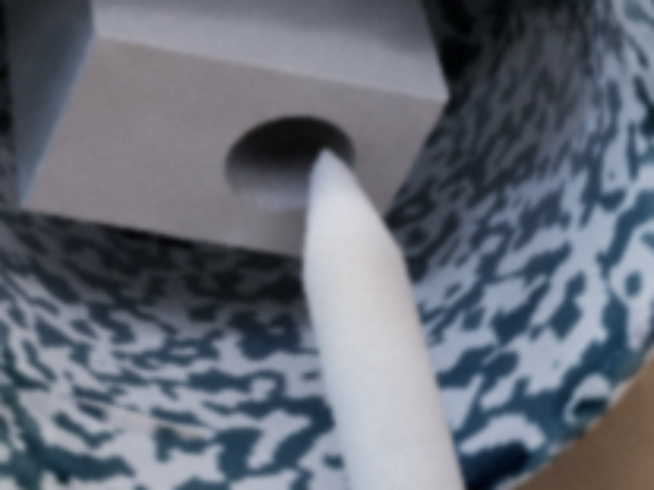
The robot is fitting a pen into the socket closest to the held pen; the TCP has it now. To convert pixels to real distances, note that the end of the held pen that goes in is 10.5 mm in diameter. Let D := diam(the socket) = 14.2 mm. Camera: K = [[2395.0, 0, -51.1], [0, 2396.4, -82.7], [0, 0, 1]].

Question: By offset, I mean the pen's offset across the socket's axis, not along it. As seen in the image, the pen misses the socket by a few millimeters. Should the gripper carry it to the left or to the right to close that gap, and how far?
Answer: To the left, 4 mm

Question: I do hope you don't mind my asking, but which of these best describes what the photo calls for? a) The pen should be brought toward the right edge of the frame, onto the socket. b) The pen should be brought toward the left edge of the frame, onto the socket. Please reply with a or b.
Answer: b

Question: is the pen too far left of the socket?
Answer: no

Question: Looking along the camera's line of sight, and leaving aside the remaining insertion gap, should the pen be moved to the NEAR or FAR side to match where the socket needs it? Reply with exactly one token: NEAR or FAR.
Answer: FAR

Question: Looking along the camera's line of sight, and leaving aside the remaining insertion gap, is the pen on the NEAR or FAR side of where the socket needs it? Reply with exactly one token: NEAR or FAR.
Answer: NEAR

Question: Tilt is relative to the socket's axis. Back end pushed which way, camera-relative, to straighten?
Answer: Toward the camera.

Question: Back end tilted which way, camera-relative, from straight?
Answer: Away from the camera.

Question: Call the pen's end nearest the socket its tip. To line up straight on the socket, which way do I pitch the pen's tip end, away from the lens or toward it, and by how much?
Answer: Away from the lens, 4.2°
